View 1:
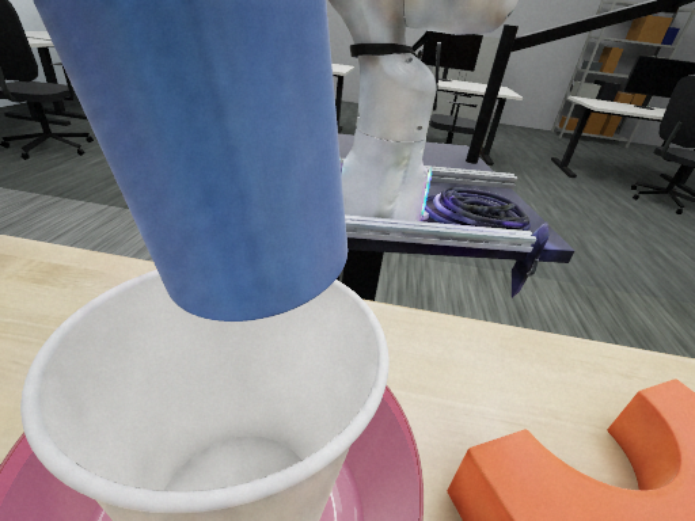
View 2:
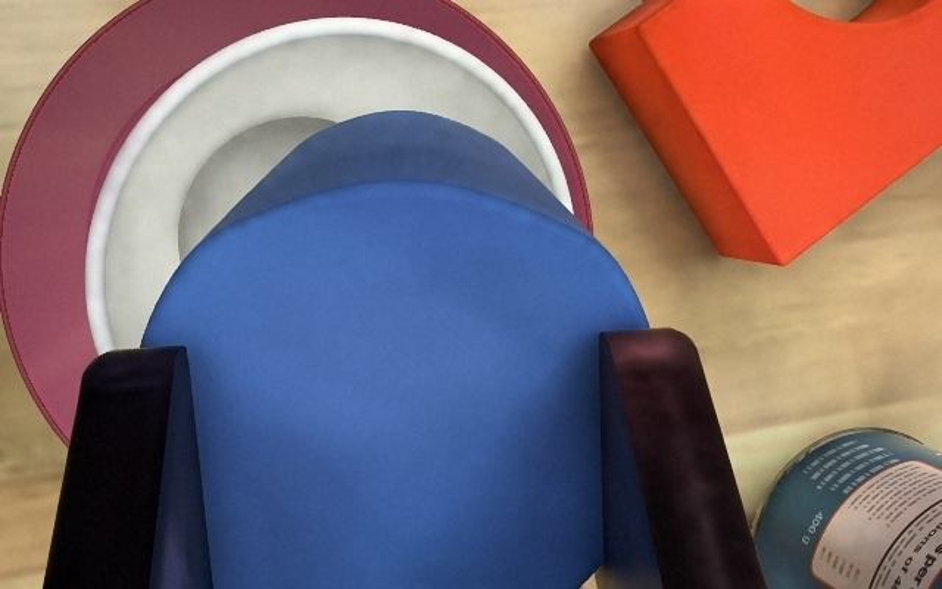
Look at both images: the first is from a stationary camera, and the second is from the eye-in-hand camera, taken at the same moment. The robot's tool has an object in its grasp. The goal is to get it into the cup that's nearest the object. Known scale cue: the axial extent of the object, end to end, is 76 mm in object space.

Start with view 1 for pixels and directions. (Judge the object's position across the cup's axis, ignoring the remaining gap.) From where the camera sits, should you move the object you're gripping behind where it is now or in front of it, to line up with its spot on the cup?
In front
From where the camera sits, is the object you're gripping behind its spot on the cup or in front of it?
Behind
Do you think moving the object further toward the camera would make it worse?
No
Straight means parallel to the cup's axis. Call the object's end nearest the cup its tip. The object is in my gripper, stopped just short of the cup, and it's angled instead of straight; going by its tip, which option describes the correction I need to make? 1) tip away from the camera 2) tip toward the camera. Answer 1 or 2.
2
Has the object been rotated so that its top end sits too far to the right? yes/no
no
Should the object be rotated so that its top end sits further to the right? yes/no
yes
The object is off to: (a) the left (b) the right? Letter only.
b
